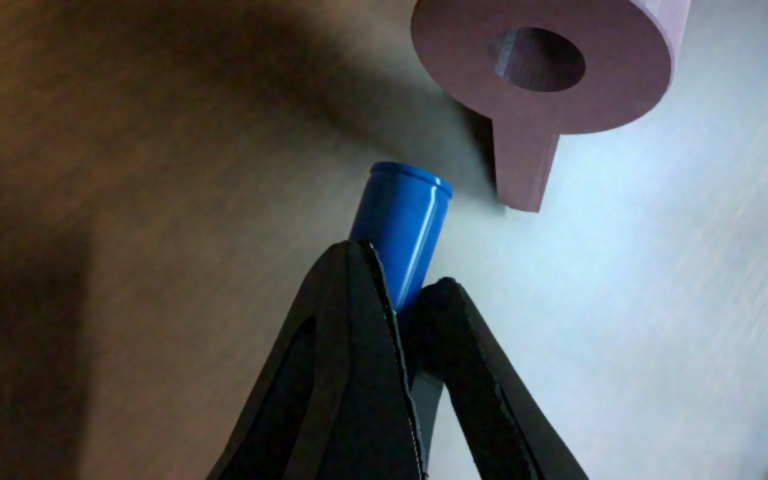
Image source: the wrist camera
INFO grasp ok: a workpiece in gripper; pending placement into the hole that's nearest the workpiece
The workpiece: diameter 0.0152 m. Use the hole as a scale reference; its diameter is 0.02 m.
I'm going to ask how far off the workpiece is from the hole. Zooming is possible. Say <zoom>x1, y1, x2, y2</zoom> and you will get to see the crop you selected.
<zoom>230, 0, 630, 400</zoom>
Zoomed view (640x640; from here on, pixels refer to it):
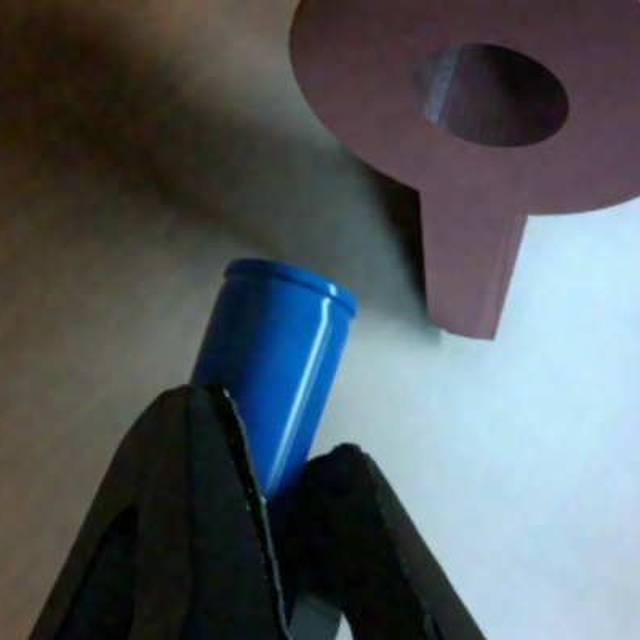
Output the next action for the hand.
Swing the workpiece's rear end 10 degrees towards the camera, pivoting on its leading end. Shift the workpiece 14.8 mm right and 6.2 mm away from the camera. Then slide it straight in.
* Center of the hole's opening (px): (487, 98)
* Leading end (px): (292, 286)
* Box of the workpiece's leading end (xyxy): [226, 257, 358, 312]
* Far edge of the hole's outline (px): (469, 141)
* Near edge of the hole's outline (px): (508, 48)
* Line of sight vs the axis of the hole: 53 degrees
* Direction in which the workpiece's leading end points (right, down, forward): [0.31, -0.94, 0.17]
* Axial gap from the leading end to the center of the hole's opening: 35.7 mm
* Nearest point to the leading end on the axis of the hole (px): (410, 348)
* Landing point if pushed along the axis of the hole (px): (382, 32)
